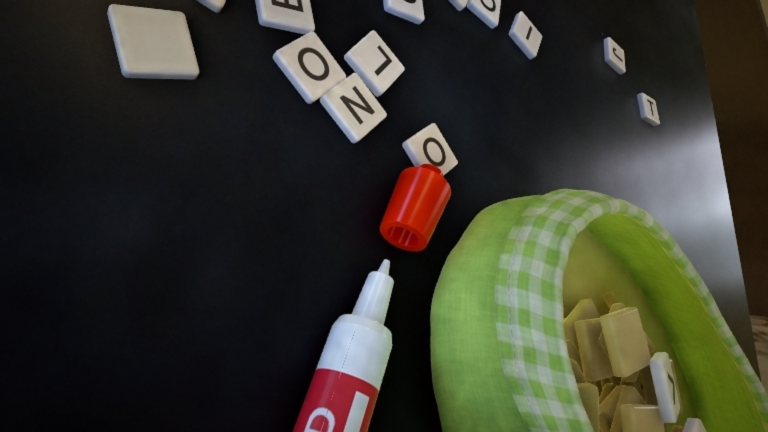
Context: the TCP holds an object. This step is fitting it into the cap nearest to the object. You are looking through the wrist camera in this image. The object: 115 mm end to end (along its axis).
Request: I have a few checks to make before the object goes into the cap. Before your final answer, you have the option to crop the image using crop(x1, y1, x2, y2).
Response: crop(300, 220, 450, 370)
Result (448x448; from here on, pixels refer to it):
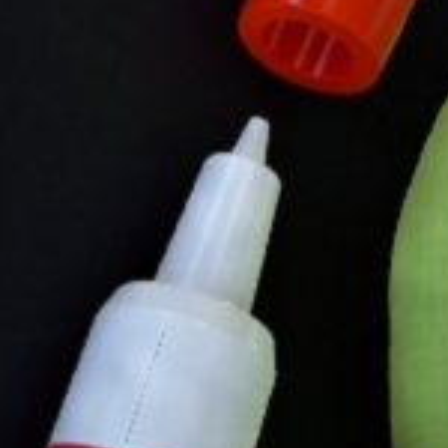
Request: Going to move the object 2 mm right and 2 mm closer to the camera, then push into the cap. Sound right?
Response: Not yet. Swing the object's back end 5° left, pivoting on its leading end. Then make that move, and push it straight in.
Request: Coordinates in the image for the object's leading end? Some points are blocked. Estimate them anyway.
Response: (260, 121)
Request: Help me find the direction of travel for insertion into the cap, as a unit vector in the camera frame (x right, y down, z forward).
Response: [0.36, -0.77, 0.52]
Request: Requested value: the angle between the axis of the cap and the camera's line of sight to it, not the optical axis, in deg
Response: 60°
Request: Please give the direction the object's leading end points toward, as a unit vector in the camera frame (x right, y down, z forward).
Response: [0.29, -0.80, 0.52]
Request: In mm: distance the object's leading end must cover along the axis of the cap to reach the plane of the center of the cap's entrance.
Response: 9 mm
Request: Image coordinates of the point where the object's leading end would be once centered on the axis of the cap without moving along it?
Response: (277, 120)
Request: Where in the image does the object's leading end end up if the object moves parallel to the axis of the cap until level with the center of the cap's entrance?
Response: (290, 51)
